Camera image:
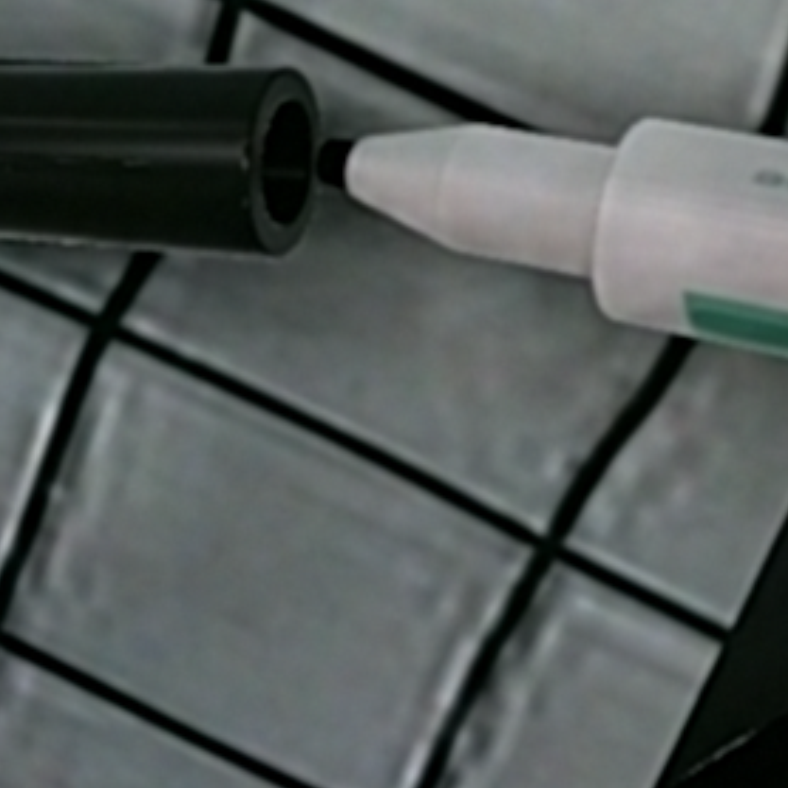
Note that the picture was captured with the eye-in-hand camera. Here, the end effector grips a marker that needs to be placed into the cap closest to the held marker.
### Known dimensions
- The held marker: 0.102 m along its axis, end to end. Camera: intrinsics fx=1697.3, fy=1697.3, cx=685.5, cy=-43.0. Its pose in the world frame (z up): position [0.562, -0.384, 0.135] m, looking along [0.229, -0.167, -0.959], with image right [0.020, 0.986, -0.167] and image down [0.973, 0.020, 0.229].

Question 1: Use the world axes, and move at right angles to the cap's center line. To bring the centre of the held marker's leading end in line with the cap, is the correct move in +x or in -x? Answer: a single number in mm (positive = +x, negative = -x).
0.3
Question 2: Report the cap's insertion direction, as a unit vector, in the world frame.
[0.00, -1.00, 0.00]
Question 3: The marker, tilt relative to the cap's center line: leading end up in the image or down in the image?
up
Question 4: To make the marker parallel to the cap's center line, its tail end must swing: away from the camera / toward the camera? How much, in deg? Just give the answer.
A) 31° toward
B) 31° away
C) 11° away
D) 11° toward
C
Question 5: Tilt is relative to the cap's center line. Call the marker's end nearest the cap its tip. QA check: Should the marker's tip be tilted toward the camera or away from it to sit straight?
The tip should be tilted 11° toward the camera.
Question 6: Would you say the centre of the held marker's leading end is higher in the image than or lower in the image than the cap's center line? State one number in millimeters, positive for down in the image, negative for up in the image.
-0.3
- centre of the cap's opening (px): (287, 162)
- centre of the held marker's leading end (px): (328, 160)
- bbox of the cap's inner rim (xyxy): [262, 100, 311, 224]
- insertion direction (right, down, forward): [-0.99, -0.02, 0.17]
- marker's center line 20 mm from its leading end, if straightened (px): (566, 170)
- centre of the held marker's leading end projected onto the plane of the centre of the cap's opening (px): (287, 159)
